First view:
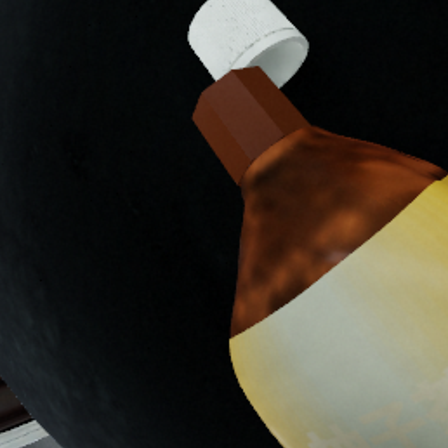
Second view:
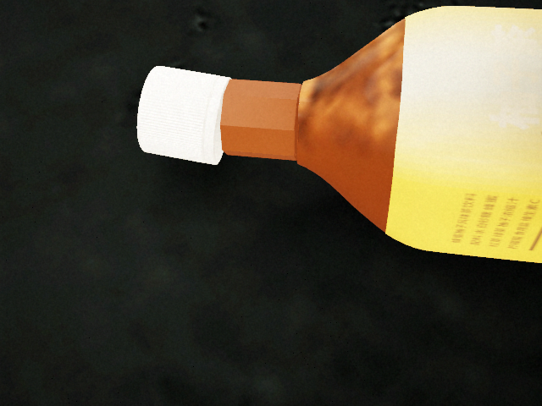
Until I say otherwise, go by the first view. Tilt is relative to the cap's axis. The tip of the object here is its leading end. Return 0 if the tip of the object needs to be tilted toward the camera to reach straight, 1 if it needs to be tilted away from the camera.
0
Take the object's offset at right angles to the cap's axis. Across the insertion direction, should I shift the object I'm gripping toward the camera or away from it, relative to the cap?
I should shift it away from the camera.
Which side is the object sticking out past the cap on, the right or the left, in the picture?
left
